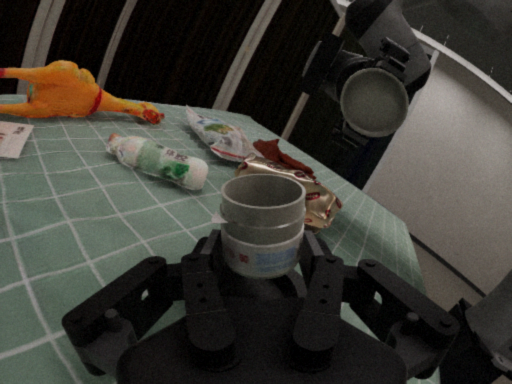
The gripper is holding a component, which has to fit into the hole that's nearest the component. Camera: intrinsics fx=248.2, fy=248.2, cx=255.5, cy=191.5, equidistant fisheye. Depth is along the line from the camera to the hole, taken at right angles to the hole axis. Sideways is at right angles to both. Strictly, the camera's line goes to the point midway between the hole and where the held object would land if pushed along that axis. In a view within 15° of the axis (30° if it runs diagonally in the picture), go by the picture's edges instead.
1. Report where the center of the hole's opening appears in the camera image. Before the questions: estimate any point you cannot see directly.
[266, 285]
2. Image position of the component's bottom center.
[261, 255]
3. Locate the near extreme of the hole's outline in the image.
[252, 306]
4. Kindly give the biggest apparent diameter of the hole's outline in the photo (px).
73
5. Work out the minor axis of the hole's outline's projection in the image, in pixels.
46
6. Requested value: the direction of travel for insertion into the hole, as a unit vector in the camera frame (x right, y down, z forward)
[-0.44, 0.81, 0.38]
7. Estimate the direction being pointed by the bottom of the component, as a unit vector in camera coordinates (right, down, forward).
[-0.01, 0.91, 0.41]
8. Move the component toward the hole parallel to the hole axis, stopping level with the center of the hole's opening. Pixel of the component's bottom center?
[246, 277]
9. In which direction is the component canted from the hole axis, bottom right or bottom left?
right
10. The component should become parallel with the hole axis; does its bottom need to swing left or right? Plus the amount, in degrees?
23 degrees left
